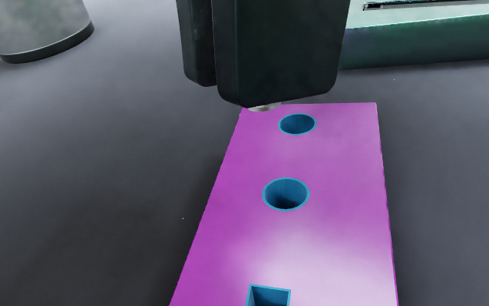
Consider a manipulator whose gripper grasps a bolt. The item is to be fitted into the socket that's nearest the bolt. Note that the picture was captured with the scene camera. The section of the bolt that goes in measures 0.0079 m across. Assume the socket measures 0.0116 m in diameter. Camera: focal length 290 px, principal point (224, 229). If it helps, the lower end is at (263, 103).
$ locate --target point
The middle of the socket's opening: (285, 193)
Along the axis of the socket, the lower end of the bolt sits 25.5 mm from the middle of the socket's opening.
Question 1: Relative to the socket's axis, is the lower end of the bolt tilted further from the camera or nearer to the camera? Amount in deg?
nearer, 6°
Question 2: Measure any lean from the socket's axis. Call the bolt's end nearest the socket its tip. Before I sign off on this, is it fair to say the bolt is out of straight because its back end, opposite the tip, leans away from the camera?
Yes
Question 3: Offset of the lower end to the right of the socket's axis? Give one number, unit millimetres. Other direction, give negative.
-4.9
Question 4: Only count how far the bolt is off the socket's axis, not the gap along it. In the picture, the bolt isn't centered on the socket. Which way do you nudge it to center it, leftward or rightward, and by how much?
Rightward, 4.9 mm
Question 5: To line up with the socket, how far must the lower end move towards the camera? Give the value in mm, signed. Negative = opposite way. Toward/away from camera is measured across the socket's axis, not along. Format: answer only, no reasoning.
2.9
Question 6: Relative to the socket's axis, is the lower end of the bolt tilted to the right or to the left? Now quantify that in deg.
0°
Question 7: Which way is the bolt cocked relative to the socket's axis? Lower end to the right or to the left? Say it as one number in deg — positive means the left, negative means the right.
0
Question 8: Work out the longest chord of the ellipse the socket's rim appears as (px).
43 px
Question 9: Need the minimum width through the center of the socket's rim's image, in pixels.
30 px
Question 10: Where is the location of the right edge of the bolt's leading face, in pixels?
(281, 101)
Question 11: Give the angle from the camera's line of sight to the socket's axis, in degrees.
44°
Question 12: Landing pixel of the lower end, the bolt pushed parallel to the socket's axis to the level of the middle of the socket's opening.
(267, 187)
